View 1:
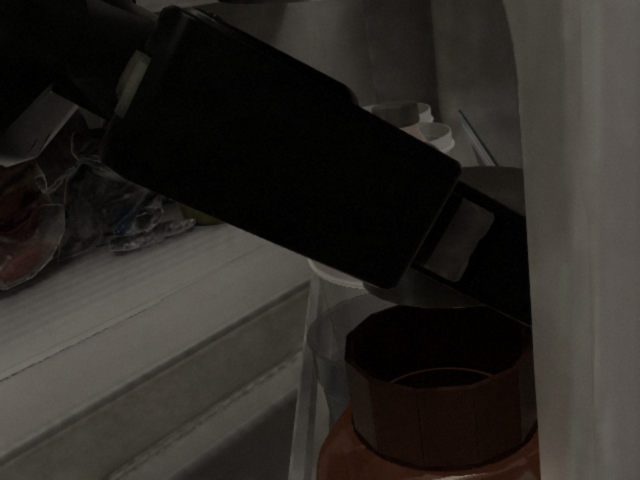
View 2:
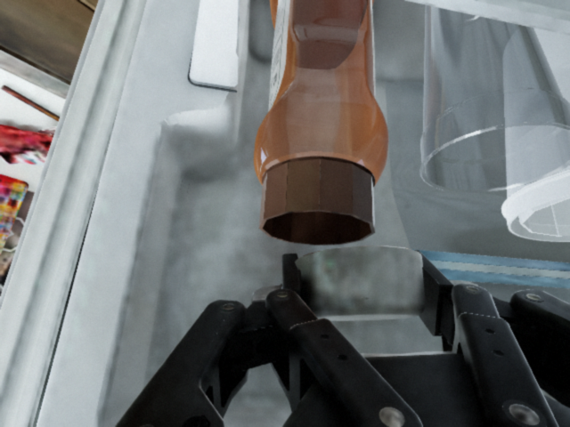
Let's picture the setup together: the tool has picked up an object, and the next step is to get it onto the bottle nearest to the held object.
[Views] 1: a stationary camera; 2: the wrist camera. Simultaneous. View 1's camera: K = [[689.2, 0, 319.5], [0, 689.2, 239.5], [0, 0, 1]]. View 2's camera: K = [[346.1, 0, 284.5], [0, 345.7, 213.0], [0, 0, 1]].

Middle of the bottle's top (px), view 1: [436, 338]
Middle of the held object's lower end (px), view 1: [459, 269]
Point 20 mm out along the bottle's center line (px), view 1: [430, 265]
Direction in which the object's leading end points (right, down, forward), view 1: [0.15, 0.95, 0.28]
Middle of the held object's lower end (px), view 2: [356, 260]
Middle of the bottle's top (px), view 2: [316, 230]
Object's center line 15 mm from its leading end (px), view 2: [359, 295]
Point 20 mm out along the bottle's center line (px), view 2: [314, 279]
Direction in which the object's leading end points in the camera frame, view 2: [-0.01, -0.94, 0.34]
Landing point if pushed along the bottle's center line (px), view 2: [355, 241]
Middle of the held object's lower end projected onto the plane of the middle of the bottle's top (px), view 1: [462, 299]
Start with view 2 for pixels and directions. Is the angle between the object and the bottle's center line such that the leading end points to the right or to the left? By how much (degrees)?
4° left
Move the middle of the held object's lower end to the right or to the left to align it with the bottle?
Left
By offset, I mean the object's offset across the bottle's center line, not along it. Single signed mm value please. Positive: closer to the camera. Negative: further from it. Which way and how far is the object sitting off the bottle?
-15.5
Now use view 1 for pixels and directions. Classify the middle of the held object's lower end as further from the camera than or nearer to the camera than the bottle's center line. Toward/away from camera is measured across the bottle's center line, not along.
Further
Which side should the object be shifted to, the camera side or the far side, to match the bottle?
The camera side, 21.7 mm.
